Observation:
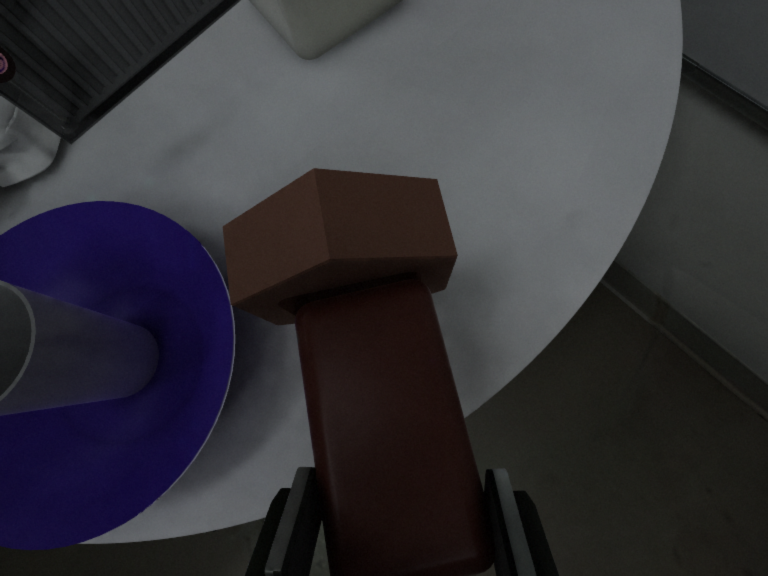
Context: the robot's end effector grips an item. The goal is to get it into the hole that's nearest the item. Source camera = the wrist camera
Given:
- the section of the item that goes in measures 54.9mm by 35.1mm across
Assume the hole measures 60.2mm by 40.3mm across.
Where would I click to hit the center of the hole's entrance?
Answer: [353, 296]
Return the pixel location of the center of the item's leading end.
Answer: [363, 298]
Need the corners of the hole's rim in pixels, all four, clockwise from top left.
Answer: [270, 301], [422, 268], [419, 292], [299, 318]
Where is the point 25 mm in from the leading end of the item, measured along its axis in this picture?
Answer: [374, 356]
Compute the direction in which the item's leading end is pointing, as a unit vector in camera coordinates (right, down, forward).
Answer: [-0.20, -0.93, 0.31]
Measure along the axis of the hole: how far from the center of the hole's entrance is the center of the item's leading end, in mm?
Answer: 3.0 mm
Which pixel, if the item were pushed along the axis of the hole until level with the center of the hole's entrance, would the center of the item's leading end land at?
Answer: [362, 291]
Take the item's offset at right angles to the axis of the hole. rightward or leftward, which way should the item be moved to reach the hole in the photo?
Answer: leftward
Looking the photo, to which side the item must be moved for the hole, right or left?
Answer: Left
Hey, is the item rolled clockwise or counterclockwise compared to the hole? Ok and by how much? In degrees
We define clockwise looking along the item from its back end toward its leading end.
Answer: counterclockwise, 1 degree
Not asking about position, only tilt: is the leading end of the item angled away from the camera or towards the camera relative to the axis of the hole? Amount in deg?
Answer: away, 3 degrees
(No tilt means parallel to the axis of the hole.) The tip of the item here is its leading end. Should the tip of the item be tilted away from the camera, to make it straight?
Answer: No
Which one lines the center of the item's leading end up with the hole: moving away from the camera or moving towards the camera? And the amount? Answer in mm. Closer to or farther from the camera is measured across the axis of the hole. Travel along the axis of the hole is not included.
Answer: away, 6.0 mm
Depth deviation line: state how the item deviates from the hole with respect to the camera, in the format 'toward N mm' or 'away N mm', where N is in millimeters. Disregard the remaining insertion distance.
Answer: toward 6.0 mm
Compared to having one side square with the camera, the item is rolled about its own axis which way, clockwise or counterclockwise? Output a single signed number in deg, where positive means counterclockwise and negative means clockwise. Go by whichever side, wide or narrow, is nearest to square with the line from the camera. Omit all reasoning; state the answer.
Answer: +5
